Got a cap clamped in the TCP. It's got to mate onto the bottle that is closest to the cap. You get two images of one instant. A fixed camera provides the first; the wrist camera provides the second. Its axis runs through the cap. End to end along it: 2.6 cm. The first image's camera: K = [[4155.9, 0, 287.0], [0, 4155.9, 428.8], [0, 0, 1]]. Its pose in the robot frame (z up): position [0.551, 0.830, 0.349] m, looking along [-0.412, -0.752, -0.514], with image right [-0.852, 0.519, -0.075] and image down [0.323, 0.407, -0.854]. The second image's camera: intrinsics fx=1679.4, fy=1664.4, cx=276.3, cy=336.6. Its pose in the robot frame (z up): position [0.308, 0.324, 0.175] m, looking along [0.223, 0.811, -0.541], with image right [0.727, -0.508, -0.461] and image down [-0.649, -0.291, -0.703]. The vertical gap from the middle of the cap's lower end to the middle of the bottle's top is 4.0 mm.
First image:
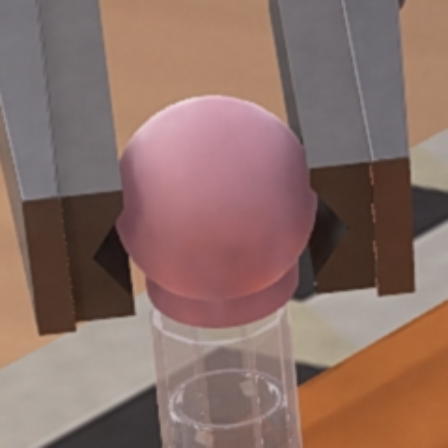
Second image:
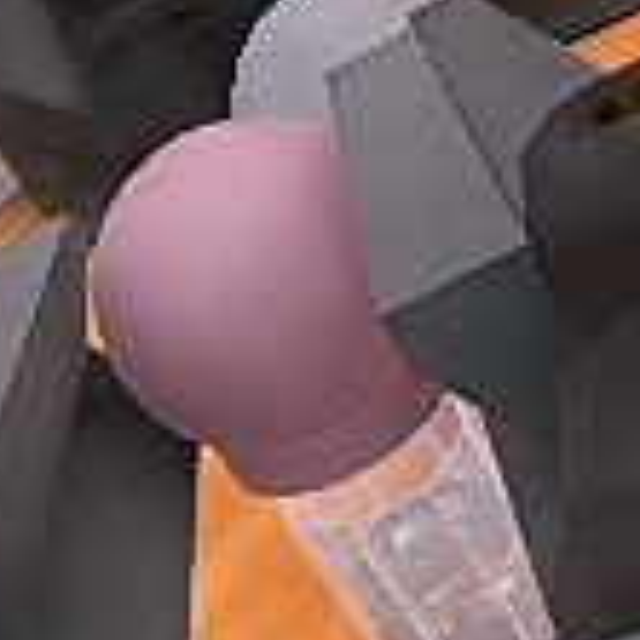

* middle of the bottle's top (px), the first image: (219, 311)
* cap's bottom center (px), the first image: (222, 282)
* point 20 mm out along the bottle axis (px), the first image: (205, 170)
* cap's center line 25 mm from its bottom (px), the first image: (207, 119)
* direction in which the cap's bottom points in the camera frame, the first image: [0.07, 0.77, 0.63]
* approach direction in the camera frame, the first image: [0.08, 0.85, 0.51]
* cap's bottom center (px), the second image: (340, 416)
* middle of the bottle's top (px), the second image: (370, 445)
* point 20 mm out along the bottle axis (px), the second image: (252, 264)
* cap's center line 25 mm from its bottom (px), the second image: (181, 155)
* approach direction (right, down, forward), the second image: [0.46, 0.70, 0.54]
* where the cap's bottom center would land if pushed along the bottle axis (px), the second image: (362, 450)
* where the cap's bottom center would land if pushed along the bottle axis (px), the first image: (225, 310)

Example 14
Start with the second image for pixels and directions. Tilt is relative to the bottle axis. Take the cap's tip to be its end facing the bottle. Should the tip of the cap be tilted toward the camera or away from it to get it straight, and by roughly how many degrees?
Away from the camera, 8.1°

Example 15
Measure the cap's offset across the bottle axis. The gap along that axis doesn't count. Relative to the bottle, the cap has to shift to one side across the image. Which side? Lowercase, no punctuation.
right

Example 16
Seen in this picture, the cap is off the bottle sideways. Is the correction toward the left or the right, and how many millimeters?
Toward the right, 1 mm

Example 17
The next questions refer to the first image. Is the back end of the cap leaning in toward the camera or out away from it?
toward
